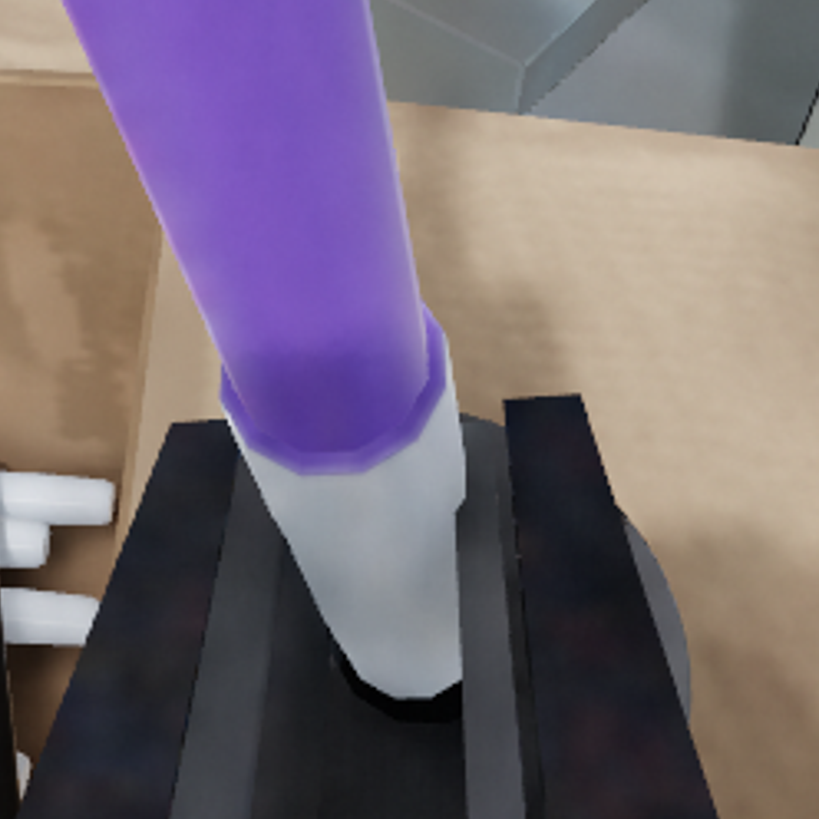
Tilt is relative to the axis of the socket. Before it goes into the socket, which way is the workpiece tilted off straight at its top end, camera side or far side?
Camera side
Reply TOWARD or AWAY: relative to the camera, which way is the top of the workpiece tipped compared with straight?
TOWARD
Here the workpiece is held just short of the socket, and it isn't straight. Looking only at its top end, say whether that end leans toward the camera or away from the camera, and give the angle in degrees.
Toward the camera, 13°
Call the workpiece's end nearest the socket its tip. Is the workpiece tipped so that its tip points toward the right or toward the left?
Its tip points toward the right.
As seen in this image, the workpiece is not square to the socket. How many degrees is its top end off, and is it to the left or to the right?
8 degrees, to the left
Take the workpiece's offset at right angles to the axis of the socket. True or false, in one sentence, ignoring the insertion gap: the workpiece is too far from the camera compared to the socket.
False, it is not too far from the camera.
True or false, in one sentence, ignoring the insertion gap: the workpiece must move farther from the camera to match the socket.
True, it must move farther from the camera.
